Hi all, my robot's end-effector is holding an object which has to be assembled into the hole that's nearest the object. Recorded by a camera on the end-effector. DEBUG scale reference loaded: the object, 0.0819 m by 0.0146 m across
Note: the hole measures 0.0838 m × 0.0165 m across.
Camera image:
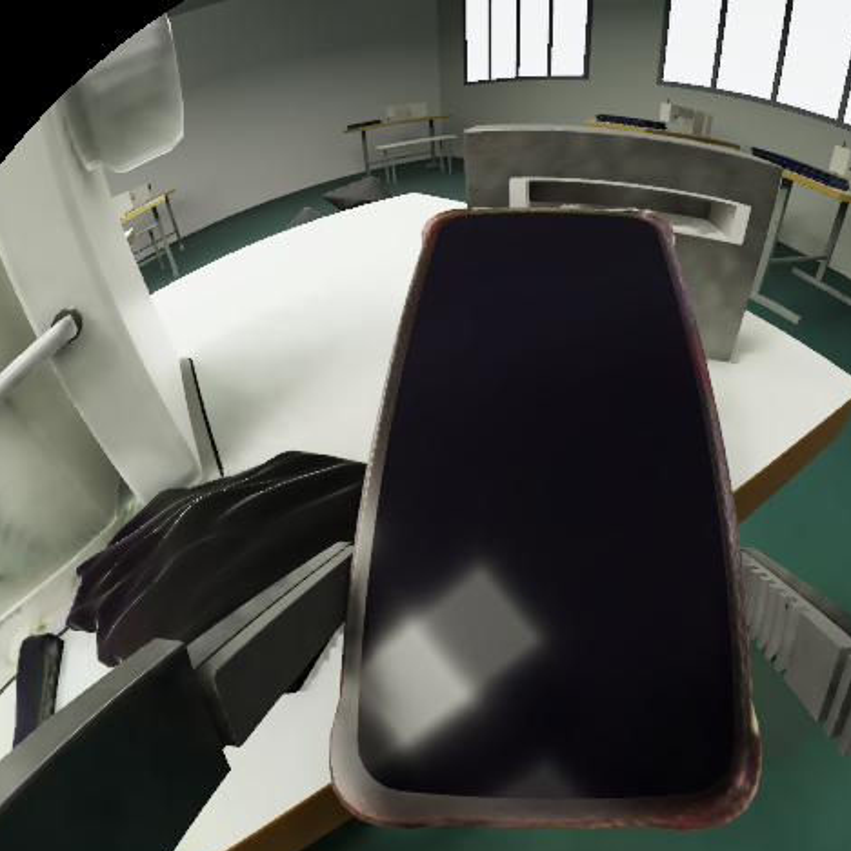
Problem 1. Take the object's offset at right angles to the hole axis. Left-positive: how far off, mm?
32.9 mm

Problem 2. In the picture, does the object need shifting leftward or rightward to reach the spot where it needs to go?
It needs shifting rightward.

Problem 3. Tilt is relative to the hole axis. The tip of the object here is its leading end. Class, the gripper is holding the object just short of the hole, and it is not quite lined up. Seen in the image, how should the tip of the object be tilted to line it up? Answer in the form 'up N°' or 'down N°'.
down 16°
